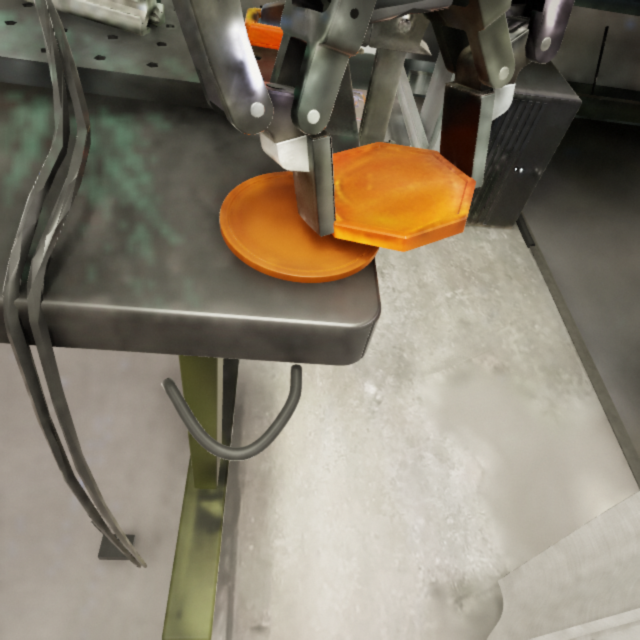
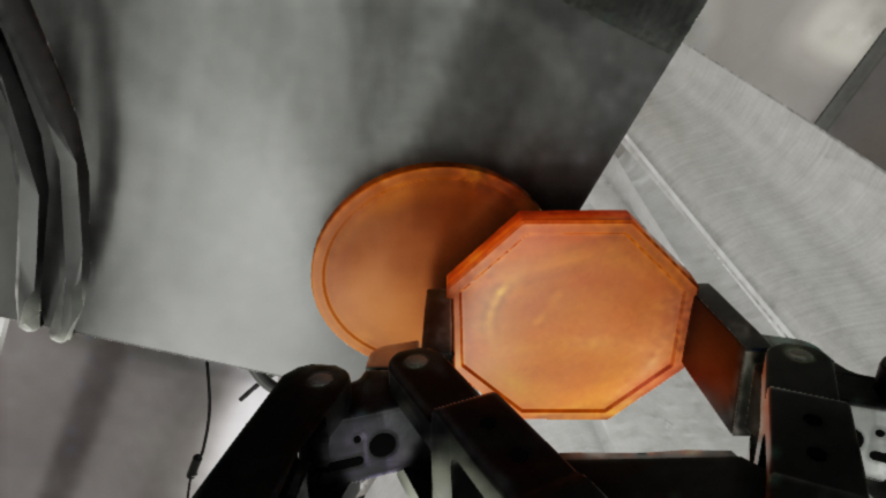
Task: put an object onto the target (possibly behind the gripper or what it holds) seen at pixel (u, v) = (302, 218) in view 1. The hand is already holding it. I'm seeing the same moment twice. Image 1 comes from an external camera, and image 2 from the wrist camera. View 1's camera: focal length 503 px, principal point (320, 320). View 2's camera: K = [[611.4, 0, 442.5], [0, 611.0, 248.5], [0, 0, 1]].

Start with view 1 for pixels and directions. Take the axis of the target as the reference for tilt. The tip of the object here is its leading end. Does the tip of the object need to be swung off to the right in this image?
No.
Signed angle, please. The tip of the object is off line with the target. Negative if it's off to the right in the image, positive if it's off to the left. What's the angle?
-9°
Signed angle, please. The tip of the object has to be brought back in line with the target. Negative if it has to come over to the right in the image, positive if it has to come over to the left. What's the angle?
9°
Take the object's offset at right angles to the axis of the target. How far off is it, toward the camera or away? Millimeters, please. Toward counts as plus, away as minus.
-12.6 mm
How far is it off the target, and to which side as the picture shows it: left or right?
32.7 mm to the right
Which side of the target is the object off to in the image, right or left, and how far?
Right, 32.7 mm
